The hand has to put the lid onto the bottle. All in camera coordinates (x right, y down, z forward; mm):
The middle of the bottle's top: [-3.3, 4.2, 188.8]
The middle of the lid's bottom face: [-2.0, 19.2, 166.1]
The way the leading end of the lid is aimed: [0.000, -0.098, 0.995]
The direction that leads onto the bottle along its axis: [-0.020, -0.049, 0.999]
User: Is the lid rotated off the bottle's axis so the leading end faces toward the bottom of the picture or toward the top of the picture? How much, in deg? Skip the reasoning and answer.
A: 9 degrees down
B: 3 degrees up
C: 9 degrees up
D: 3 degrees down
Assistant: B
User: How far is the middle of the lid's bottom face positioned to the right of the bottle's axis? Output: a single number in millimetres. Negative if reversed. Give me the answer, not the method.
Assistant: 0.9
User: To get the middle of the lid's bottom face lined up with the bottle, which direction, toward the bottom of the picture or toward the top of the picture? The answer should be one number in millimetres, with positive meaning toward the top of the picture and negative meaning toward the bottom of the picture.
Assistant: 13.9
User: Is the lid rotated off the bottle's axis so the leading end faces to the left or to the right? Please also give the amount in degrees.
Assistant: 1 degree right
